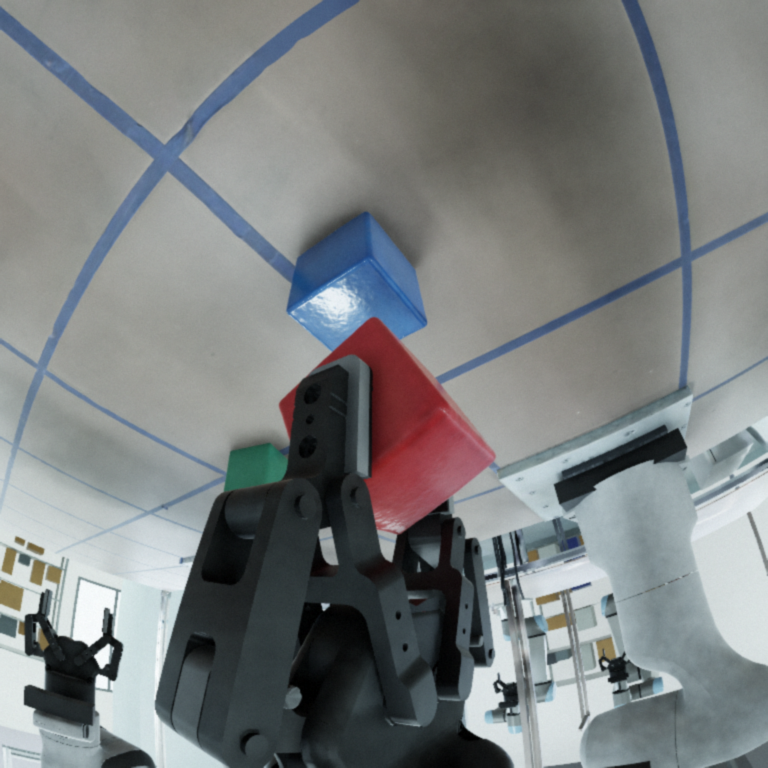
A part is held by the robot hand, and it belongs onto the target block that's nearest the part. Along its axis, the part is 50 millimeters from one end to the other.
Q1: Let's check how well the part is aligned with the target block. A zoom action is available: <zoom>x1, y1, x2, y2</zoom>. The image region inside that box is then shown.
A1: <zoom>260, 180, 610, 530</zoom>
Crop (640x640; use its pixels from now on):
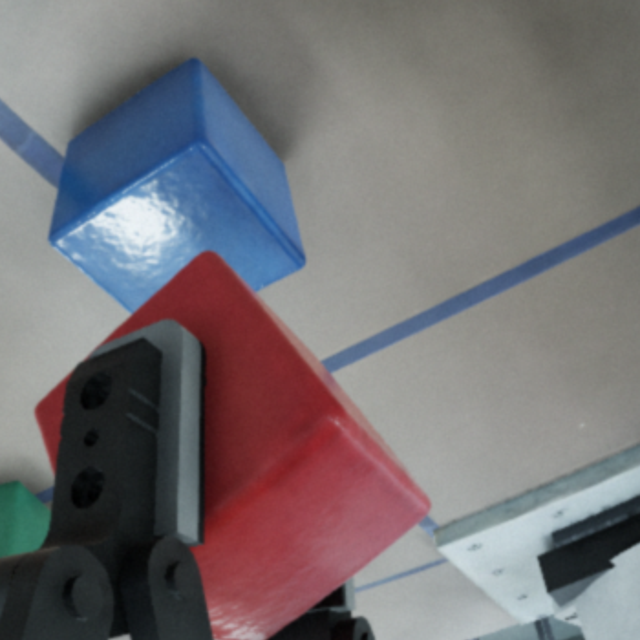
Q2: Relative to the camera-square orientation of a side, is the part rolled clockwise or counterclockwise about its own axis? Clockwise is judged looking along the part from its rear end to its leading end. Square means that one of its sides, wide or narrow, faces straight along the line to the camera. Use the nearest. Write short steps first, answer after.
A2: Across its leading end, its midline runs from [104, 451] to [267, 306]
Square to the camera, that would run from [88, 437] to [278, 324]
So it's rolled about 15° counterclockwise
So: Counterclockwise
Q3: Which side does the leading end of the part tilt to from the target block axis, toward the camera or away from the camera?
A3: Away
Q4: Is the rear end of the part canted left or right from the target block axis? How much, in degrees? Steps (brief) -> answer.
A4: Leading end at [183, 381]
30 mm back along its center line: [242, 479]
If it were straight, that would be at [187, 502]
The difference has a component of 54.9 px right
At about 5.26 px/mm, that's 54.9 / 5.26 = 10.4 mm
Its rear end leans asin(10.4 / 30) = 20° that way, so its leading end points left
So: Right, 20°
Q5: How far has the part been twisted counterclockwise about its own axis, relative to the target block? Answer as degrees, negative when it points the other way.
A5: -1
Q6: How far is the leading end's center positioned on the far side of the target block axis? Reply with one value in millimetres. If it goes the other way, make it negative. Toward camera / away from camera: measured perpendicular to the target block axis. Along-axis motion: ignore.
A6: 0.3
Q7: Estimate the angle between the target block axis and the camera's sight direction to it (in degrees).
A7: 41°
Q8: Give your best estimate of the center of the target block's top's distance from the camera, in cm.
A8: 18.0 cm
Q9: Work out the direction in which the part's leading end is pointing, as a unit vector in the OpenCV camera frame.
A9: [-0.41, -0.61, 0.67]
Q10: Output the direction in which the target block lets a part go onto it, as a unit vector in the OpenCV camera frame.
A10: [-0.06, -0.77, 0.64]
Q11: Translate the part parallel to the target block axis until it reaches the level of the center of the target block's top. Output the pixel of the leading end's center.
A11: [180, 256]
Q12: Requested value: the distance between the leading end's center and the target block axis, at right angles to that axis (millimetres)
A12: 0.3 mm
